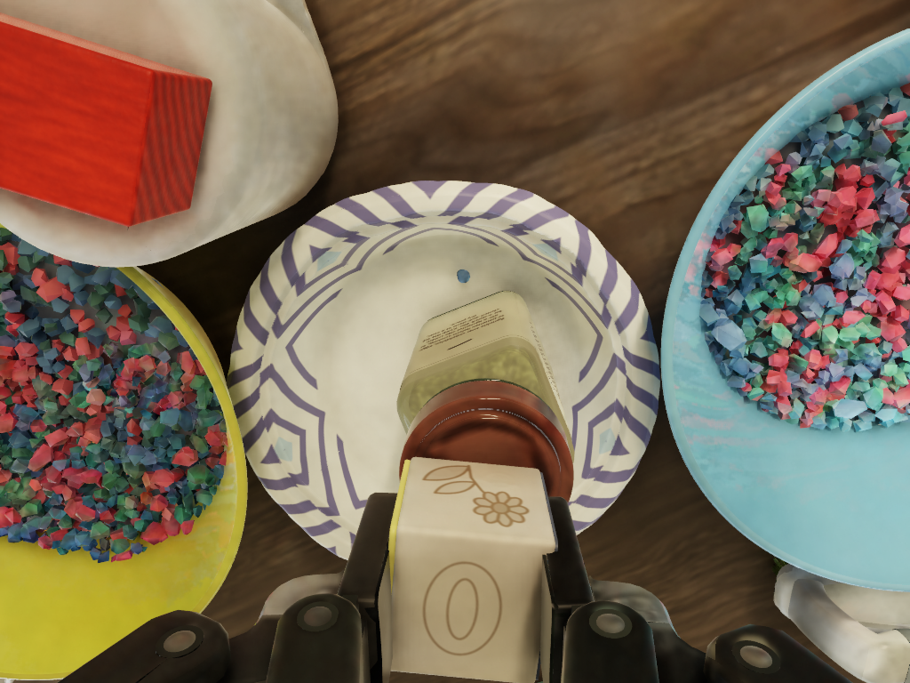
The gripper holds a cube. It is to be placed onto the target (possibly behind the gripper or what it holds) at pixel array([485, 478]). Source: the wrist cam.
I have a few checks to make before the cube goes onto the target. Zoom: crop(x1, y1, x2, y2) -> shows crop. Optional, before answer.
crop(340, 340, 680, 680)
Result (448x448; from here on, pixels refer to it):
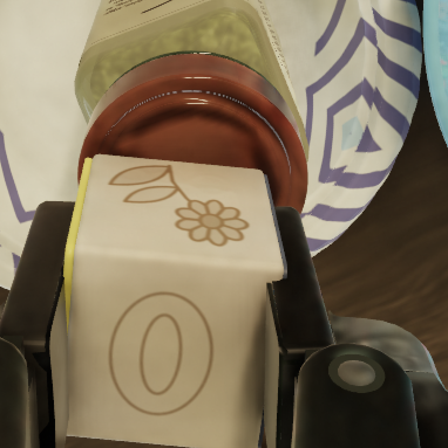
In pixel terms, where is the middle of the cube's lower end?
(167, 241)
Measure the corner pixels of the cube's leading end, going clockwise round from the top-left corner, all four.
(86, 150), (266, 168), (244, 327), (73, 310)
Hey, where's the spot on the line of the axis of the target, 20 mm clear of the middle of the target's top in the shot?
(192, 240)
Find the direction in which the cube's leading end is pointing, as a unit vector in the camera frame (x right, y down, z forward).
[0.02, -0.26, 0.97]
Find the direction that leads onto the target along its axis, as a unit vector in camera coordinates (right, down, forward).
[0.04, -0.30, 0.95]
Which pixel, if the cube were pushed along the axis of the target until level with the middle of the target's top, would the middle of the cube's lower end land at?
(169, 181)
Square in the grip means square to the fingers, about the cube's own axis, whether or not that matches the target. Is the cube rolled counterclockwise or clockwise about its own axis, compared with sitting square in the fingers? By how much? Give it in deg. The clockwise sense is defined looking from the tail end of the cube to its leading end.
5° clockwise
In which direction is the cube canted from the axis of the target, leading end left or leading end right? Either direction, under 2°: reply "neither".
neither
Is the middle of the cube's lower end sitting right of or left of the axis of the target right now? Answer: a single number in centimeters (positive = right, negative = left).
-0.4
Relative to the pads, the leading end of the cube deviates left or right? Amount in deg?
0°
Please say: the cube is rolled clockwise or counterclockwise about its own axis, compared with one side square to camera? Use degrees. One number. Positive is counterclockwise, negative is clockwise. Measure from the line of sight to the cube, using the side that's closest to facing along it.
-5
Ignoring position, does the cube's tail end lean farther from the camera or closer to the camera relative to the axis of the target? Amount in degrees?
2° closer
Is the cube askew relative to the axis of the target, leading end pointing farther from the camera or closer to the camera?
farther
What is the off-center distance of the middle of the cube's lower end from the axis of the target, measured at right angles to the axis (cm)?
0.4
